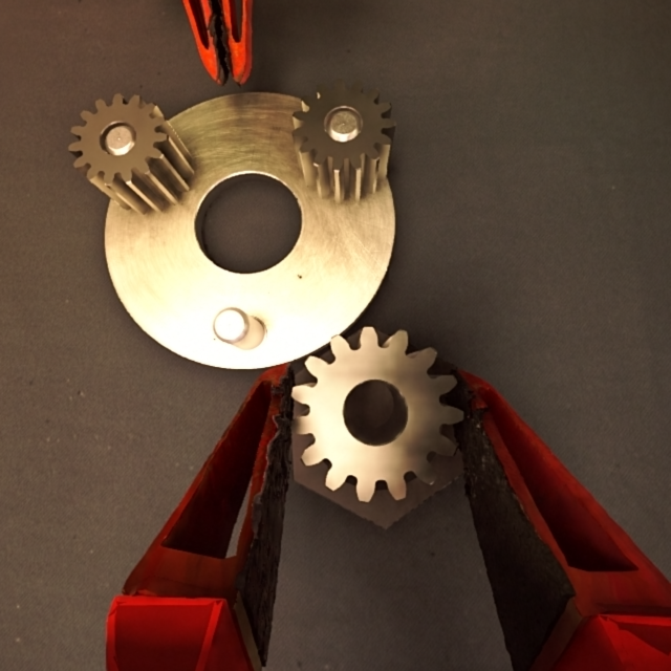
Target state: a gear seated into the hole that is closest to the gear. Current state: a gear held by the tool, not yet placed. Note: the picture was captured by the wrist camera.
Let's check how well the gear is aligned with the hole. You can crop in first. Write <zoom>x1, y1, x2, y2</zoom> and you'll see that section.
<zoom>210, 280, 500, 570</zoom>
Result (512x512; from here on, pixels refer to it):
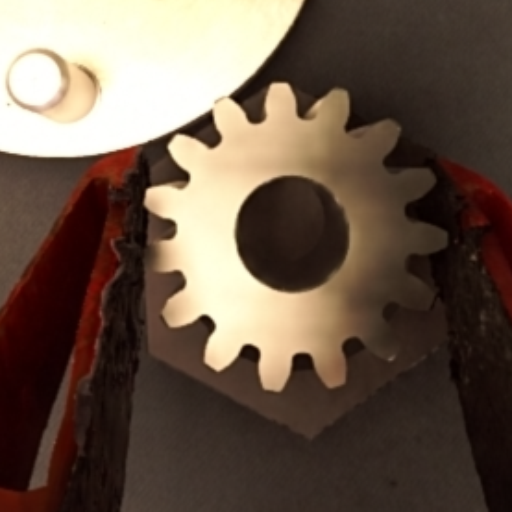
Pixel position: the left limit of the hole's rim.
[179, 251]
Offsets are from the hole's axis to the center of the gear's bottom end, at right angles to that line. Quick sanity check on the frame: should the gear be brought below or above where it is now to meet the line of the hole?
Below
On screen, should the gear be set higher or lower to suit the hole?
lower
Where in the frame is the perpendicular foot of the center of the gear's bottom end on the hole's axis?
[299, 258]
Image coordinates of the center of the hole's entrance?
[293, 251]
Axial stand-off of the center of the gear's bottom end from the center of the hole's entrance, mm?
Hard to tell from nearly end-on: roughly 3 to 17 mm. A look from the side would help.
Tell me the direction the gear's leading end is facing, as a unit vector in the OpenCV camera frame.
[0.04, 0.10, 0.99]
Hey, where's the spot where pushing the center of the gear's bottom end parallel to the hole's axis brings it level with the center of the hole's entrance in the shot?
[277, 215]
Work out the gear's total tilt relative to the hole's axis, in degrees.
3
